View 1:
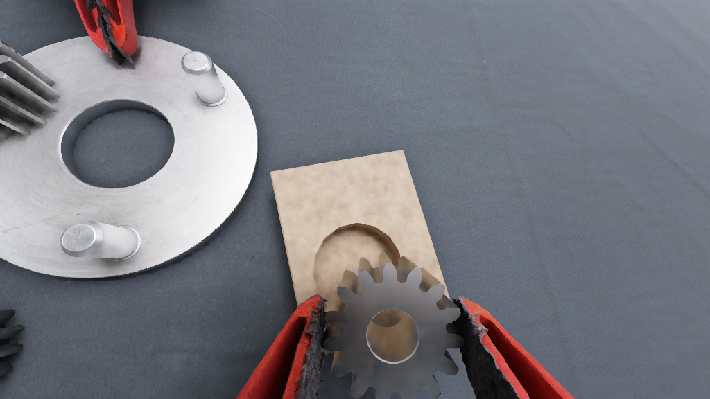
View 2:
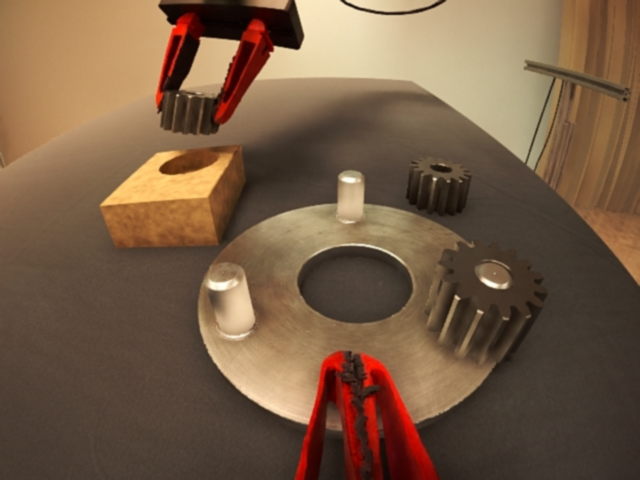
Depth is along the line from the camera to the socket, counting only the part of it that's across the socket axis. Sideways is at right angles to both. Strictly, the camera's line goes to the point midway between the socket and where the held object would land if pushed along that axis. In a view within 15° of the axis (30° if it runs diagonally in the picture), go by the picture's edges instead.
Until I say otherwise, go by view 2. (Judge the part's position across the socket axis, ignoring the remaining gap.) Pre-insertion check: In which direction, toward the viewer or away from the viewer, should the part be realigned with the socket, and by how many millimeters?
Toward the viewer, 14.9 mm
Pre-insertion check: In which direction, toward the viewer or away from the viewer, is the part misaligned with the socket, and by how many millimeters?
Away from the viewer, 14.9 mm
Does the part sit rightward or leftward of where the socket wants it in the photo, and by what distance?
Rightward, 4.3 mm
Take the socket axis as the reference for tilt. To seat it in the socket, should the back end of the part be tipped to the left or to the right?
left
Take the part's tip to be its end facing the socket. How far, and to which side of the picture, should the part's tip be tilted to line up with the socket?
17° to the right
